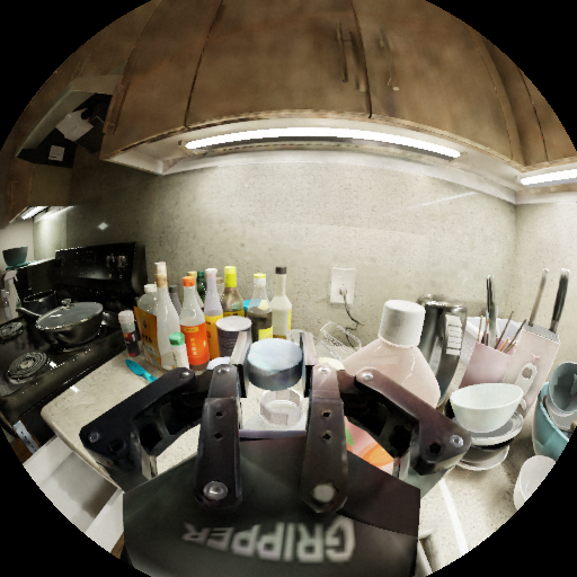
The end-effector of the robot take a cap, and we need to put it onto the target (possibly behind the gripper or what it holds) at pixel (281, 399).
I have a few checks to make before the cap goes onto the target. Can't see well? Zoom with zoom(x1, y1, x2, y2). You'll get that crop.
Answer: zoom(240, 320, 360, 440)
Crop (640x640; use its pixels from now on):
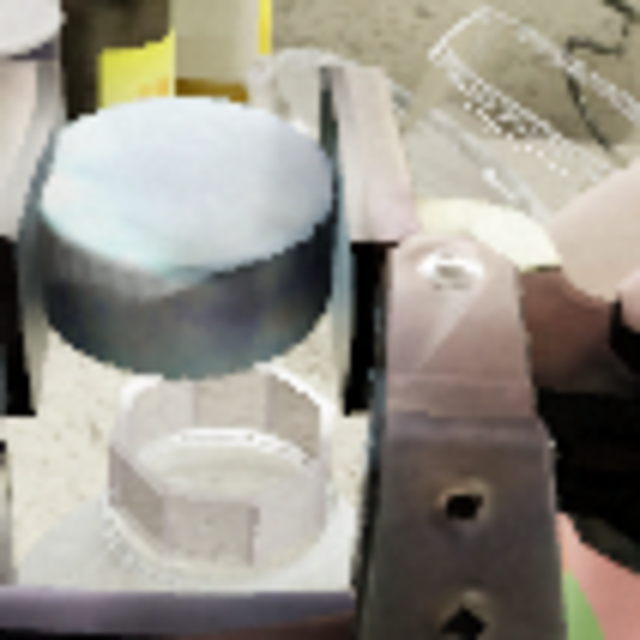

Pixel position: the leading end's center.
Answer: (182, 279)

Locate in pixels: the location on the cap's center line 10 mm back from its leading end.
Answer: (182, 207)

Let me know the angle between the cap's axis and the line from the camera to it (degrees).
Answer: 49.9

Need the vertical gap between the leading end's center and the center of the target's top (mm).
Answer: 19.7

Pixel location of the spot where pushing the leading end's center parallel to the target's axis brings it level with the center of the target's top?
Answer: (182, 413)

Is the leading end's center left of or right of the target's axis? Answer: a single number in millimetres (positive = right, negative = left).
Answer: -4.8

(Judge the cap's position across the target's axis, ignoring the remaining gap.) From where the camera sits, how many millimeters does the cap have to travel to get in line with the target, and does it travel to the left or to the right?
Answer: 4.8 mm, to the right

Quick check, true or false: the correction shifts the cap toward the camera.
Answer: True
